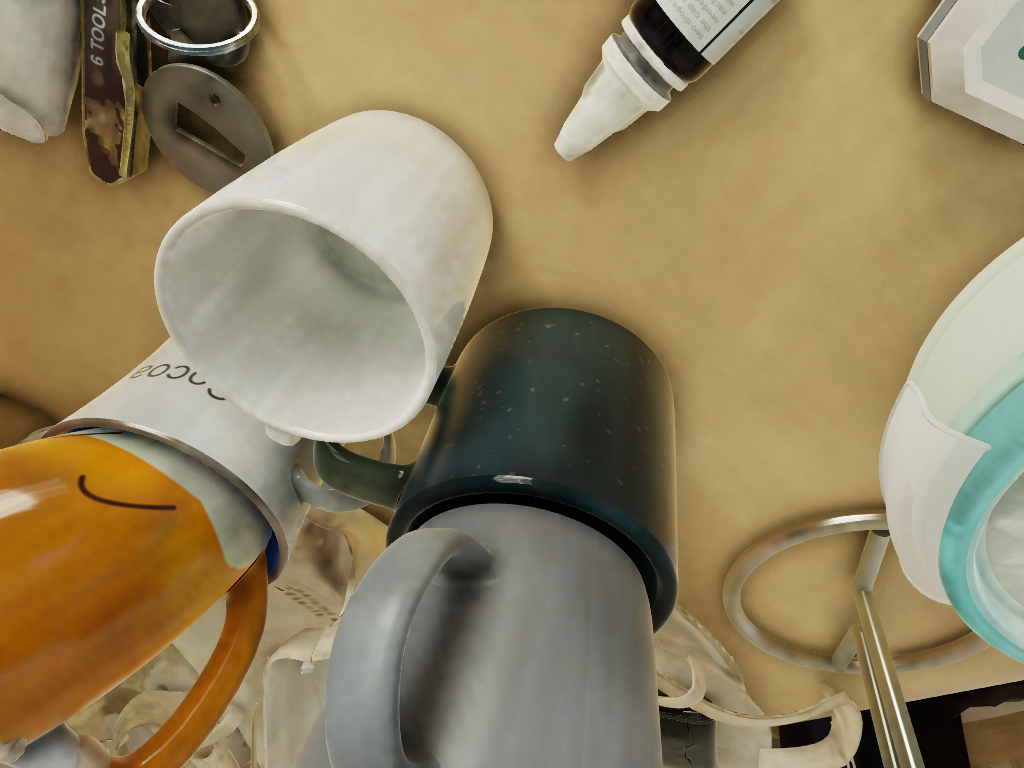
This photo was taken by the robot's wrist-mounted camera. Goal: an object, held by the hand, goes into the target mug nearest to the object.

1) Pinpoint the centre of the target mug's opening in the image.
(524, 584)
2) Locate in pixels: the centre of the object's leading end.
(522, 581)
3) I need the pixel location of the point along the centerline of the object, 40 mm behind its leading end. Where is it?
(496, 714)
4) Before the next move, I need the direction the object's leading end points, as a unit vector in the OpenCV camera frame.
[0.19, -0.62, 0.76]
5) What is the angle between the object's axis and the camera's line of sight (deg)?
57.6°
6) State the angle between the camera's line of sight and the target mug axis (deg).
58.0°
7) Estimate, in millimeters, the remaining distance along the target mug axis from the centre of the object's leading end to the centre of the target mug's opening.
2.7 mm
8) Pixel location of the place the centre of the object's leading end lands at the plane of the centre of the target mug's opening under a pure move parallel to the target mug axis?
(524, 574)
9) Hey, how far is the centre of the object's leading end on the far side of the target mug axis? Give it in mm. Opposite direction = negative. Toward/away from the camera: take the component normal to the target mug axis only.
-5.5
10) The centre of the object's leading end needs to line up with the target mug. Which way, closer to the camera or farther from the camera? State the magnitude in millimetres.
Farther, 5.5 mm
